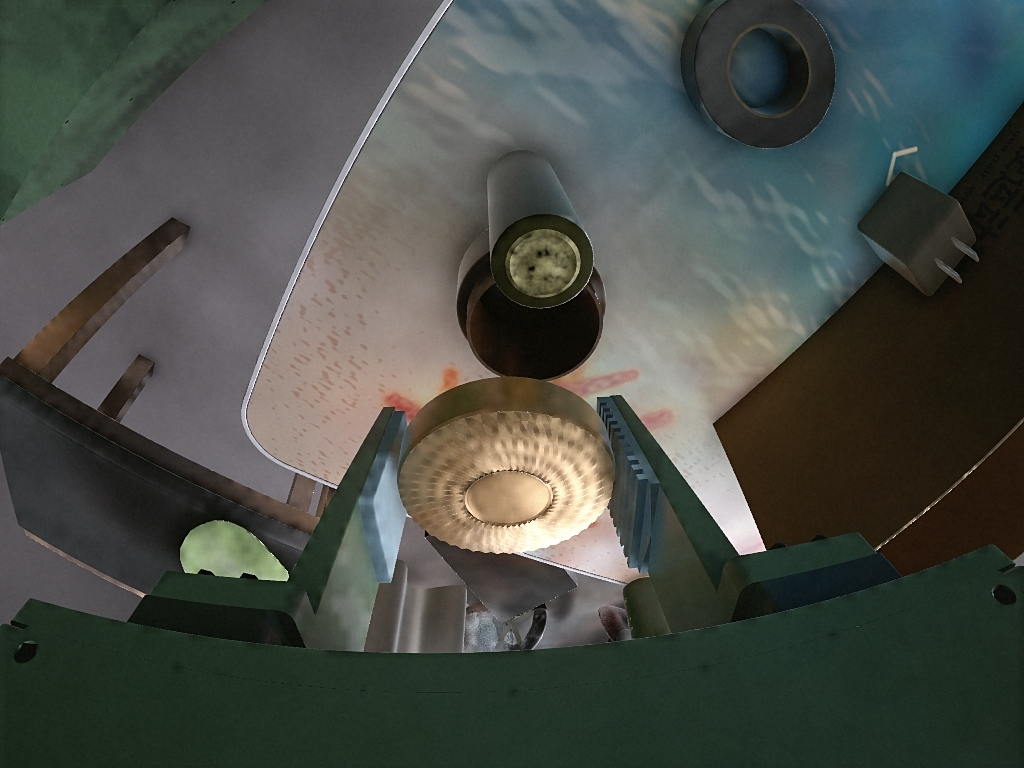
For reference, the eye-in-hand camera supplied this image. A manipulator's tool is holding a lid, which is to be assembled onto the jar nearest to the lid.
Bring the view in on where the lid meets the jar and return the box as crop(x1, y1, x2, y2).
crop(270, 170, 680, 580)
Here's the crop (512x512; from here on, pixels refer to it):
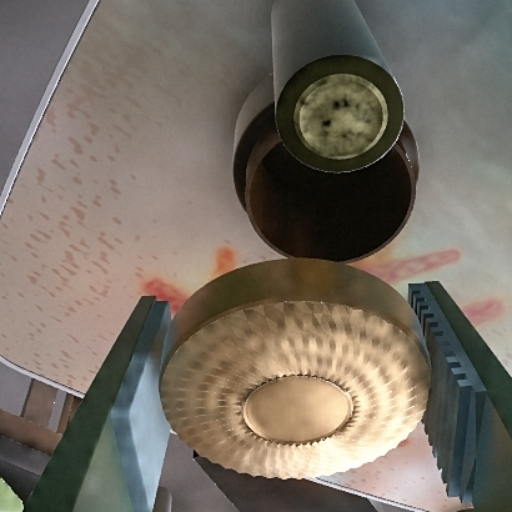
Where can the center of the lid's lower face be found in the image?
x=294, y=361
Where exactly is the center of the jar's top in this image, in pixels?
x=331, y=198
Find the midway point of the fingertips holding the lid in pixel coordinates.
x=292, y=338
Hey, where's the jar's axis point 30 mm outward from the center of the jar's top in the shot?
x=343, y=266
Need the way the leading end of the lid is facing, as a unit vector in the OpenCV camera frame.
[-0.05, -0.61, 0.79]
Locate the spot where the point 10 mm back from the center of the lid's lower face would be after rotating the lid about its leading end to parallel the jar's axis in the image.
x=296, y=397
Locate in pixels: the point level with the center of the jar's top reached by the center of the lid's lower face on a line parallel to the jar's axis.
x=285, y=220
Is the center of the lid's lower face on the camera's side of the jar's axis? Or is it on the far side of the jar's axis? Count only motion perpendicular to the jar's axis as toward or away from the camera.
far side
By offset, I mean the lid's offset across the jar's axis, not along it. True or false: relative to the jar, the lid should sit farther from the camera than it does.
False
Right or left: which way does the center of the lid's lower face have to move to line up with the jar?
right
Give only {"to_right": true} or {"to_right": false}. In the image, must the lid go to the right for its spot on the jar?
{"to_right": true}
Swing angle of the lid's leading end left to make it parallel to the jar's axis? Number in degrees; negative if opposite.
0
